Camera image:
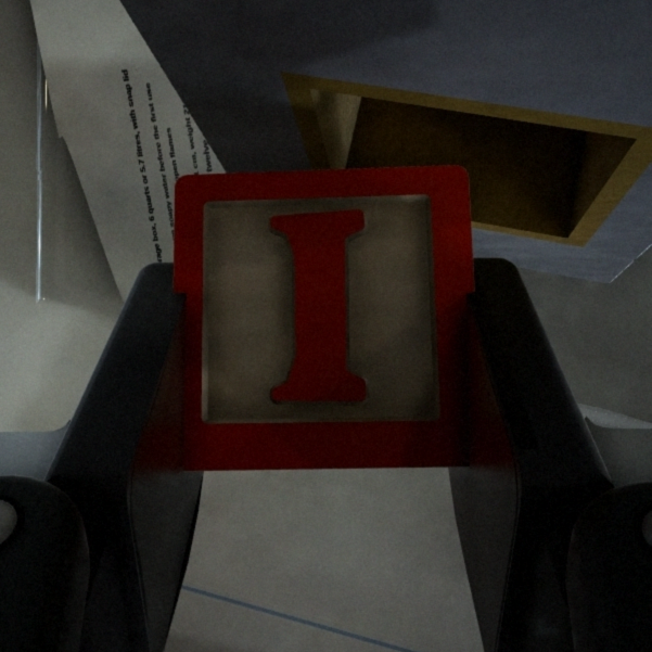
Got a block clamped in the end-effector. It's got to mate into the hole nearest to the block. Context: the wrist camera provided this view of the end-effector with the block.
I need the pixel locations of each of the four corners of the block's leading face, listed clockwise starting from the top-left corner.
[174, 174], [468, 164], [435, 245], [222, 252]
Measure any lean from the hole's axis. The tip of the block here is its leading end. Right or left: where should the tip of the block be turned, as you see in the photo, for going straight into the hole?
right
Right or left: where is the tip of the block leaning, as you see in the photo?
left
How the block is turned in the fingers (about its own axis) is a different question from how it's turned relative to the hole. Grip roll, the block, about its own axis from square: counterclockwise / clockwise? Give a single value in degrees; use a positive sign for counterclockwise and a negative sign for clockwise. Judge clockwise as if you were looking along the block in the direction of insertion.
1
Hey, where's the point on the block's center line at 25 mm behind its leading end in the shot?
[329, 427]
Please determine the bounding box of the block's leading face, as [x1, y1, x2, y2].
[174, 164, 468, 252]
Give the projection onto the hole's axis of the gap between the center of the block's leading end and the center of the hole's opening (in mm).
7 mm
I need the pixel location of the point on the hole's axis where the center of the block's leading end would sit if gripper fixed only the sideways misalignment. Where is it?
[445, 234]
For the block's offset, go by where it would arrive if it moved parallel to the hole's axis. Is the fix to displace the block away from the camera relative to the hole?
No
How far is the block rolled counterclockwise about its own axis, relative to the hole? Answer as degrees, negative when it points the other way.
-4
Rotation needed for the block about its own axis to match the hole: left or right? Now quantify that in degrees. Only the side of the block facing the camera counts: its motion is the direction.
left, 4 degrees
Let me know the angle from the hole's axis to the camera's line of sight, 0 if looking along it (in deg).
69 degrees
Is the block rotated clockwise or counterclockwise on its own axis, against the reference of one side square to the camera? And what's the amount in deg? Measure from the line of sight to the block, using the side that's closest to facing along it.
counterclockwise, 1 degree
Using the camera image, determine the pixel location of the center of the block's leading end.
[324, 215]
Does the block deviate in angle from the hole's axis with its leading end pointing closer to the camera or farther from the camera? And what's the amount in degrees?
farther, 1 degree
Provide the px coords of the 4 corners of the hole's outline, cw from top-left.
[309, 88], [637, 138], [567, 238], [338, 197]
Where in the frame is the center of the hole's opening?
[457, 174]
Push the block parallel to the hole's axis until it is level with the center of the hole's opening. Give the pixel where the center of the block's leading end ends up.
[337, 157]
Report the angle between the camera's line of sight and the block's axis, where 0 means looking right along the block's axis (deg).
73 degrees
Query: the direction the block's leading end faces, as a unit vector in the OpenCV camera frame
[-0.02, -0.99, 0.16]
